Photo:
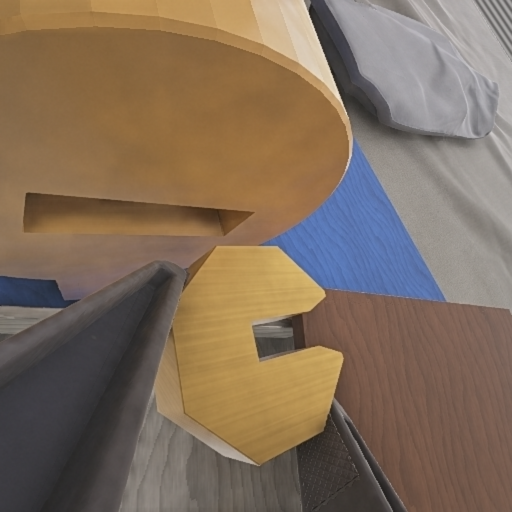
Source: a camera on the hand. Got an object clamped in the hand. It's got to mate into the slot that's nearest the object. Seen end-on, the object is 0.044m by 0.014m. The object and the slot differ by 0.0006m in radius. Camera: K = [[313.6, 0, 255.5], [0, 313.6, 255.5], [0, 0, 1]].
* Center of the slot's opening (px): (153, 220)
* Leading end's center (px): (234, 255)
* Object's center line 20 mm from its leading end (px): (251, 333)
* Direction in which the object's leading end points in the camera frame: [-0.22, -0.94, 0.26]
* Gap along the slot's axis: 7.5 mm
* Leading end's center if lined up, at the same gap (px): (159, 253)
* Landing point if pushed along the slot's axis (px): (228, 228)

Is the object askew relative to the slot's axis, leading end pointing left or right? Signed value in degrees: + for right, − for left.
1.2

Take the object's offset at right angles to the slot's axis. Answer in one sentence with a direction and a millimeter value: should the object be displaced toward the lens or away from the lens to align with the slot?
It should be displaced 12.5 mm toward the lens.

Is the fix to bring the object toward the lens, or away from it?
Toward the lens, 12.5 mm.

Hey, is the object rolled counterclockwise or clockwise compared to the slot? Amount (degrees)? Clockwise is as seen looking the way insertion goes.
1.5 degrees counterclockwise
